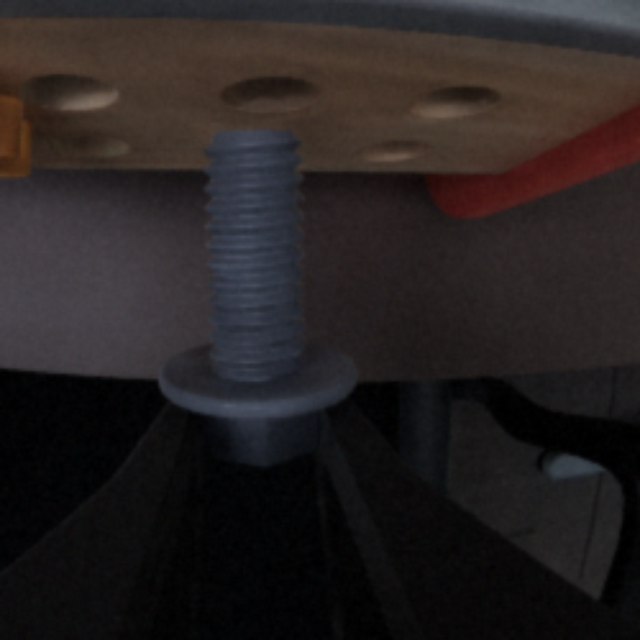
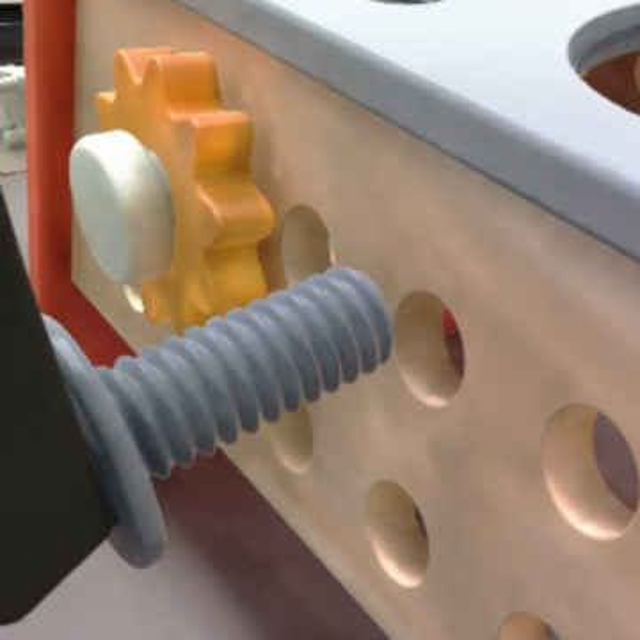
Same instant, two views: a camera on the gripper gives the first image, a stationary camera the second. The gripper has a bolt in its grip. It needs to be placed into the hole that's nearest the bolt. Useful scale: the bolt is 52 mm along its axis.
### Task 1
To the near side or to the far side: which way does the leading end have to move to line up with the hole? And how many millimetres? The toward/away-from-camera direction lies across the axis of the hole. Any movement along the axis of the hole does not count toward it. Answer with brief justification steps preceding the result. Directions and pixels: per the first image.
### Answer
The first image: leading end at (255, 131), hole at (270, 95)
The second image: leading end at (370, 311), hole at (427, 348)
Let g be the gap along the axis, d the offset away from the first image's camera, and s the offset to the right in the first image
s ≈ -2.6 mm
In the first image it looks 5.6 mm out along the axis: 0.94 g + 0.35 d = 5.6
In the second image it looks -6.9 mm across the axis (down is positive): 0.9 d + 0.44 s = -6.9
Solving: g = 8.3 mm, d = -6.4 mm
Answer: far side, 6.4 mm
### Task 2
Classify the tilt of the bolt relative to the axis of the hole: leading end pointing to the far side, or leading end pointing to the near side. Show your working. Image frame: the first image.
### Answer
If it were straight, the bolt would be seen about 73° from end-on
It's seen about 87° from end-on
Its rear end leans 87 - 73 = 14° to the far side, so its leading end points to the near side
Answer: near side
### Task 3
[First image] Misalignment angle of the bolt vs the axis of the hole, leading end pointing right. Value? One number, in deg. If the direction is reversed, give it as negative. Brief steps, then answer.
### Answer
Leading end at (255, 131)
50 mm back along its center line: (261, 428)
If it were straight, that would be at (263, 452)
The difference has a component of 2.4 px left
At about 6.24 px/mm, that's 2.4 / 6.24 = 0.4 mm
Its rear end leans asin(0.4 / 50) = 0° that way
Answer: 0
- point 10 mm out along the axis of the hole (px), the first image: (272, 151)
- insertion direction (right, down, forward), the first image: [-0.02, -0.97, 0.22]
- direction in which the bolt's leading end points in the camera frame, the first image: [-0.02, -1.00, -0.03]
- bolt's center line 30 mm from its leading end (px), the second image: (169, 405)
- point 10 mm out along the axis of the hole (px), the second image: (369, 361)
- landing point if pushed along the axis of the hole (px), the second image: (419, 302)
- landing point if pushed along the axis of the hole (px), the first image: (254, 82)
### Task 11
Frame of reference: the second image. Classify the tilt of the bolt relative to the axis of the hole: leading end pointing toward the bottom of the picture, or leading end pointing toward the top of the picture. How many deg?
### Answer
up, 13 deg
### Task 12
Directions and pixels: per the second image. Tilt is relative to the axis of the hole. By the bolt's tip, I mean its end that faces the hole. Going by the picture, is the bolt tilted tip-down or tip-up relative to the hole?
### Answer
tip-up
